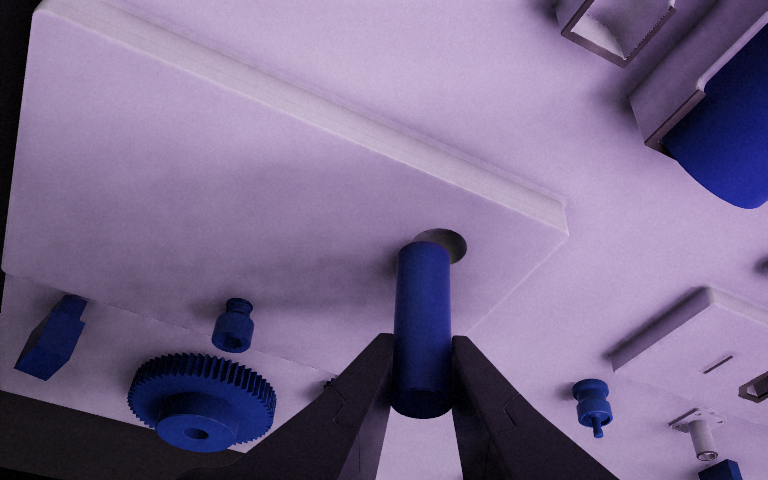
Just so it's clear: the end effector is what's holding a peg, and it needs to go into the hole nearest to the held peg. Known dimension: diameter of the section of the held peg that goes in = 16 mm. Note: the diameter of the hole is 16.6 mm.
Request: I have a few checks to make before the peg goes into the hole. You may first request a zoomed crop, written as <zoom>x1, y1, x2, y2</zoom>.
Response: <zoom>310, 200, 560, 450</zoom>
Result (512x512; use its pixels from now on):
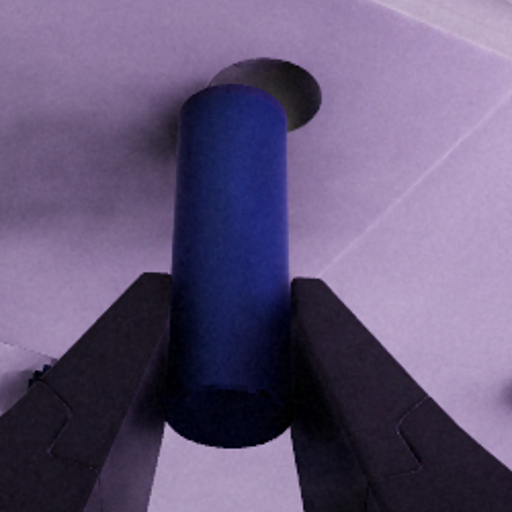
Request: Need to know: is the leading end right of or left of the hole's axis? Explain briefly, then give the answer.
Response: Leading end at (232, 117), hole at (263, 99)
Gap along the axis ≈ 1.0 mm
Pushed straight in, it lands at (232, 112)
Its miss has a component of 30.2 px left
Scale that way ≈ 6.8 px/mm
Offset = 30.2 / 6.8 = 4.4 mm
=> Left
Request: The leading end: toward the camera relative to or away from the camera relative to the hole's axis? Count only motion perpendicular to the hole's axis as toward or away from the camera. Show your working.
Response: Leading end at (232, 117), hole at (263, 99)
Gap along the axis ≈ 1.0 mm
Pushed straight in, it lands at (232, 112)
Its miss has a component of 13.5 px away from the camera
Scale that way ≈ 4.57 px/mm
Offset = 13.5 / 4.57 = 3.0 mm
=> Away
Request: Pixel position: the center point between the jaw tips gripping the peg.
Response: (240, 295)
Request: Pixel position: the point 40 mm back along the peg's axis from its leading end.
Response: (227, 354)
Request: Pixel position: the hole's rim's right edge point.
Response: (321, 99)
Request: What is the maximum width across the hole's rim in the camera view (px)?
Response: 115 px
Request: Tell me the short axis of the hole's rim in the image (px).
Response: 77 px
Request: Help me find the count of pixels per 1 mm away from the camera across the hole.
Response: 4.6
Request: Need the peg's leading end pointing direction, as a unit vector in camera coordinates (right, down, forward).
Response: [0.06, -0.74, 0.67]
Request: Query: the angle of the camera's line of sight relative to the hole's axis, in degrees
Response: 47°
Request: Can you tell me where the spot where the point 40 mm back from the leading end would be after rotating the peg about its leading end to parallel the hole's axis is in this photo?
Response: (230, 350)
